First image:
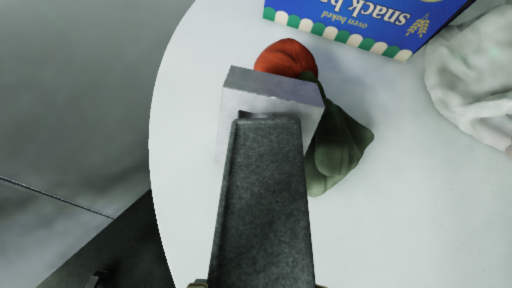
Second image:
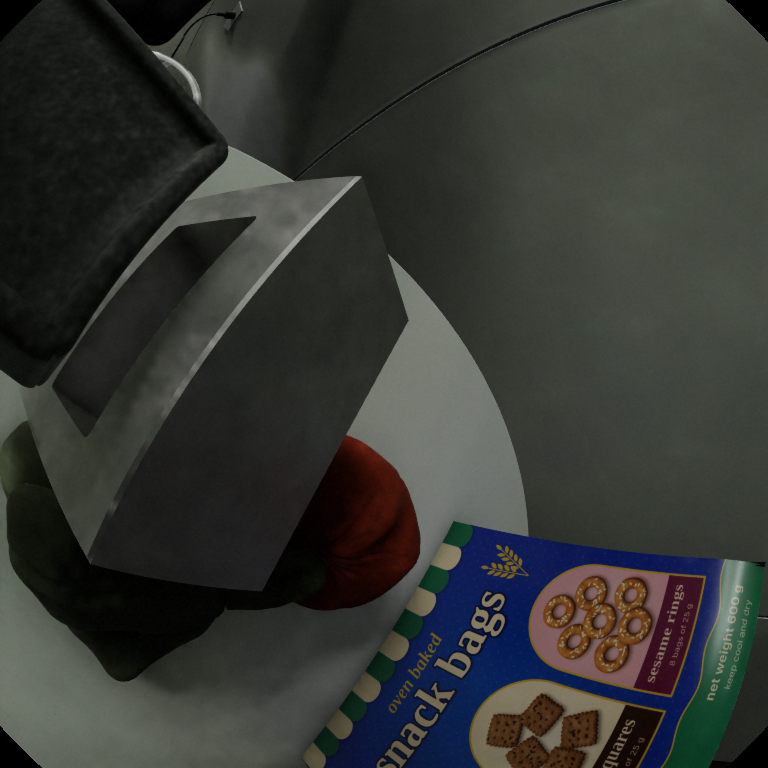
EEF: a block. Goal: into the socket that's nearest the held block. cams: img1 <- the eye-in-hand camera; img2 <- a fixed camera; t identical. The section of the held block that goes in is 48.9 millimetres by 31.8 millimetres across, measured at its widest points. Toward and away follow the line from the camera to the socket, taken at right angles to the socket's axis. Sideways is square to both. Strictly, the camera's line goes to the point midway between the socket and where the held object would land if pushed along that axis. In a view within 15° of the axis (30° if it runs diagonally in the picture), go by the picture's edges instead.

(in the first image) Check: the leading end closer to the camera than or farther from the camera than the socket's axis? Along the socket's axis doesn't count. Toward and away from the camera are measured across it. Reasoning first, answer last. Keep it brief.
The first image: leading end at (267, 131), socket at (266, 133)
The second image: leading end at (123, 267), socket at (135, 304)
Let g be the gap along the axis, d the offset away from the first image's camera, and s the offset to the right in the first image
s ≈ 0.7 mm
In the first image it looks -2.0 mm out along the axis: 0.58 g + 0.81 d = -2.0
In the second image it looks 6.3 mm out along the axis: 0.94 g + 0.31 d - 0.12 s = 6.3
Solving: g = 10.0 mm, d = -9.6 mm
Final answer: Closer
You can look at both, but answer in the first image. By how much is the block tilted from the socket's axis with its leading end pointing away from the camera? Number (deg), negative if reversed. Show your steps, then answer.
If it were straight, the block would be seen about 35° from end-on
It's seen about 49° from end-on
Its tail end leans 49 - 35 = 14° farther from the camera, so its leading end points closer to the camera
Final answer: -14
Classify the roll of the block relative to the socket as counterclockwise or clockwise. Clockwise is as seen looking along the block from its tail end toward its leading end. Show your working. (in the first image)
Across its leading end, its midline runs from (237, 132) to (297, 130)
Matched to the socket, that would run from (237, 126) to (296, 135)
So it's rolled about 16° counterclockwise
Final answer: Counterclockwise
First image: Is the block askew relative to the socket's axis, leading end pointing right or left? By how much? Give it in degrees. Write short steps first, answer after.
Leading end at (267, 131)
50 mm back along its center line: (265, 191)
If it were straight, that would be at (265, 180)
The difference has a component of 1.3 px right
At about 1.65 px/mm, that's 1.3 / 1.65 = 0.8 mm
Its tail end leans asin(0.8 / 50) = 1° that way, so its leading end points left
Final answer: Left, 1°
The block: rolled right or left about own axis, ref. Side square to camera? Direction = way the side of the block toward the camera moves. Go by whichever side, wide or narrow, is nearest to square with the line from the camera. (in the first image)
Left
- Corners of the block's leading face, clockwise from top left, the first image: (234, 117), (298, 115), (296, 143), (240, 144)
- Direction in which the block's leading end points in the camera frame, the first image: [0.05, -0.79, 0.62]
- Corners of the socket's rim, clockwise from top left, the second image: (177, 225), (259, 216), (85, 442), (51, 385)
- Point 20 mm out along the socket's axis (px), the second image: (73, 234)
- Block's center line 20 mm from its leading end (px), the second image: (47, 194)
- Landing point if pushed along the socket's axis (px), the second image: (157, 304)
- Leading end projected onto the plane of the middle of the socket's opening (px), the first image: (267, 124)
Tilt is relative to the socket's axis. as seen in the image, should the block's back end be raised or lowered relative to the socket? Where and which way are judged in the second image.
it should be raised.
